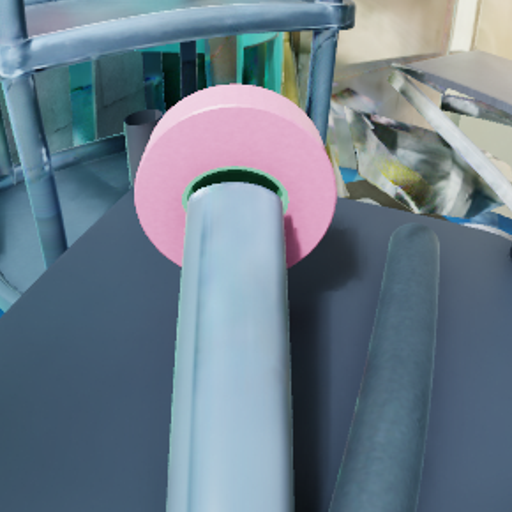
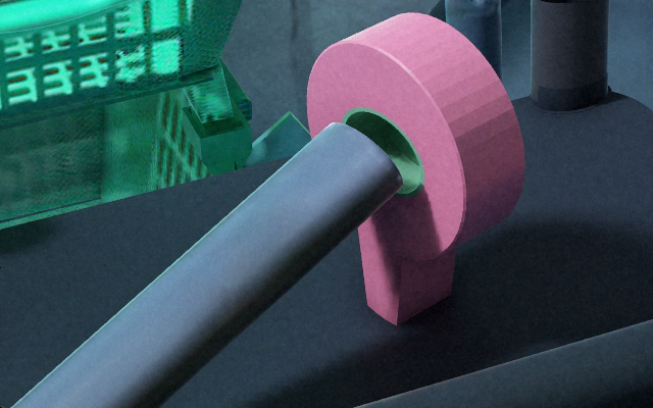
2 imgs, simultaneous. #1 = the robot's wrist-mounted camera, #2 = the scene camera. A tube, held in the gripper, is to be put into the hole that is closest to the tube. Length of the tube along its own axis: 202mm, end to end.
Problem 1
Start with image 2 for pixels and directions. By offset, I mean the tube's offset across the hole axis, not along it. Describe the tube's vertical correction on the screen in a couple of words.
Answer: Move it down
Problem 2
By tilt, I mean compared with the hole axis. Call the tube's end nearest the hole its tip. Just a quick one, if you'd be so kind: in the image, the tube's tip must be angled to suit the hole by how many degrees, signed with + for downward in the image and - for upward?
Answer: +14°
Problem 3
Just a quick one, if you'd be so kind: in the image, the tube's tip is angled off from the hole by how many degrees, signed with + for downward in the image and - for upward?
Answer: -14°
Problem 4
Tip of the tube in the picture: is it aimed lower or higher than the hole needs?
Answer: higher
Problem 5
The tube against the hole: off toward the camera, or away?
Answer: toward the camera
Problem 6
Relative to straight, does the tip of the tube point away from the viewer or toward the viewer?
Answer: toward
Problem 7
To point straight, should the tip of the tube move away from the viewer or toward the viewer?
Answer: away
